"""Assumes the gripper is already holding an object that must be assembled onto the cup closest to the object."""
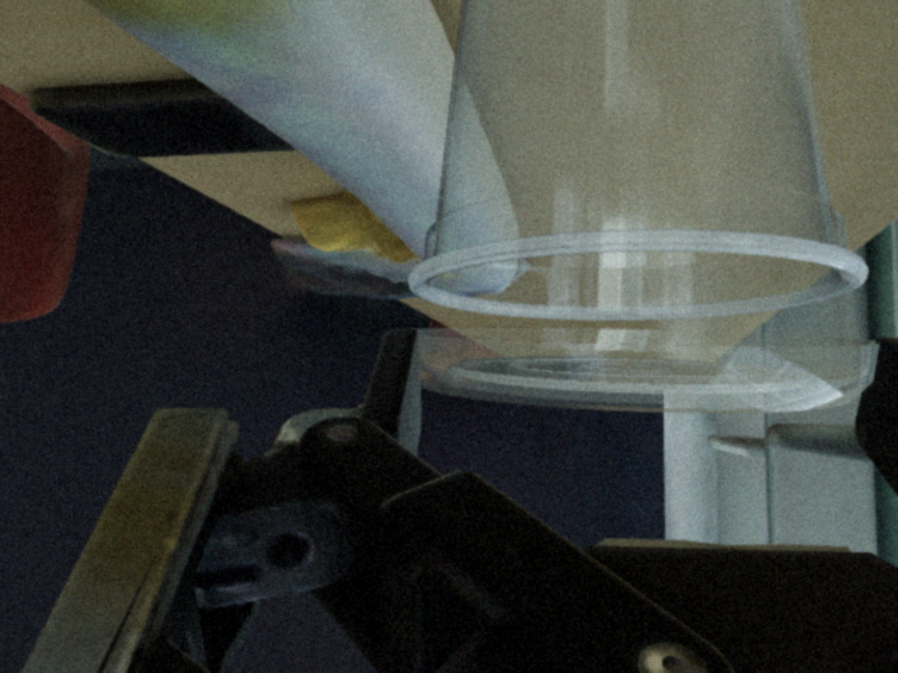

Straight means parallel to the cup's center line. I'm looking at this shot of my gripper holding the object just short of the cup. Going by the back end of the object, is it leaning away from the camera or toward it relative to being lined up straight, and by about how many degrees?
Away from the camera, 8°
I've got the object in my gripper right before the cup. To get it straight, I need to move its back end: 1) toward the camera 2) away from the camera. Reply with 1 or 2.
1
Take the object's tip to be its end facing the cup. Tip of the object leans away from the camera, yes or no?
No
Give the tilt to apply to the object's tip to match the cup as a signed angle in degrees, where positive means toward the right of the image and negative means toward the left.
-2°
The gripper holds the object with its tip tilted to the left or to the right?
The tip is tilted to the right.
